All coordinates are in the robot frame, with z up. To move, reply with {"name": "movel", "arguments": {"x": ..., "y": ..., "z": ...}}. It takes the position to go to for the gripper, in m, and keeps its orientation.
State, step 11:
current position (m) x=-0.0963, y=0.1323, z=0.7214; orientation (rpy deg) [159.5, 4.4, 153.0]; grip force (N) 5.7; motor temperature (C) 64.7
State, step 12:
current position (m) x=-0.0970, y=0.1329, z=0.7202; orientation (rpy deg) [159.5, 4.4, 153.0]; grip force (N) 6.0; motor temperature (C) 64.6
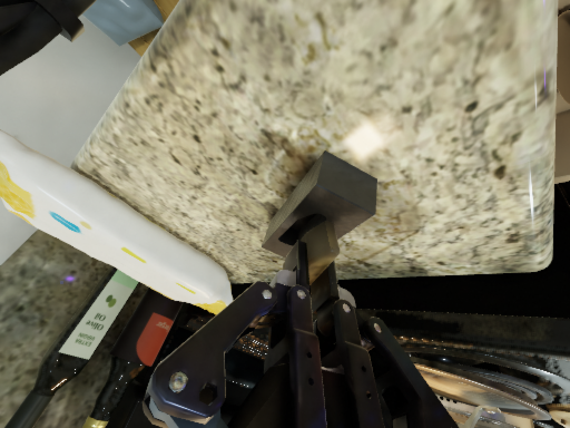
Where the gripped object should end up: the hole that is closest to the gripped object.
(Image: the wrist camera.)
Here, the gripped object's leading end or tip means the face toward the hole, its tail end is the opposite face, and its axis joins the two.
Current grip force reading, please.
6.0 N

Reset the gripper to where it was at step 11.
{"name": "movel", "arguments": {"x": -0.0963, "y": 0.1323, "z": 0.7214}}

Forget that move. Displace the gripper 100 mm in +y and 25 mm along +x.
{"name": "movel", "arguments": {"x": -0.0720, "y": 0.2329, "z": 0.7202}}
